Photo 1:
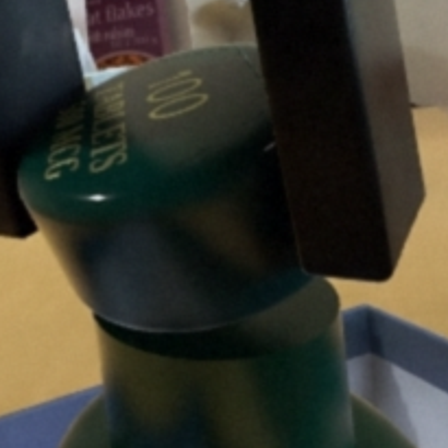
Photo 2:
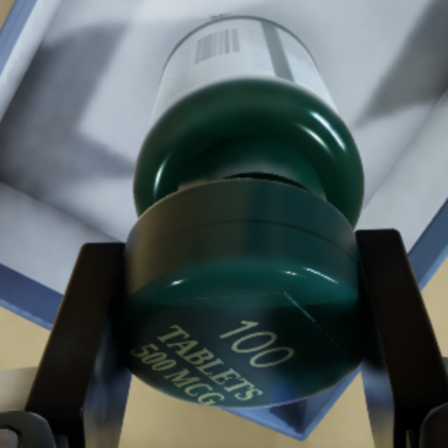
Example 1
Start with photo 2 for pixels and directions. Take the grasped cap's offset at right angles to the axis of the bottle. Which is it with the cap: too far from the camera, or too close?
Too close to the camera, 3.9 mm.
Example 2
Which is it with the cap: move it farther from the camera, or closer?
Move it farther from the camera, 3.9 mm.
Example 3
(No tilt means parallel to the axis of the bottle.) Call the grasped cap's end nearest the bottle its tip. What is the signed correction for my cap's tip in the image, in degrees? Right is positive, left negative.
-2°
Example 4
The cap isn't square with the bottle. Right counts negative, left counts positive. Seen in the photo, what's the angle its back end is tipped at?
2°
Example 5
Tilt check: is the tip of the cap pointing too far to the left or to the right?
right
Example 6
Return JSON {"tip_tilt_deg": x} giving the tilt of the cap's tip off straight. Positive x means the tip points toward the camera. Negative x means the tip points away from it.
{"tip_tilt_deg": 23}
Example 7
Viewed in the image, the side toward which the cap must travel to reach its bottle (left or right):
Right
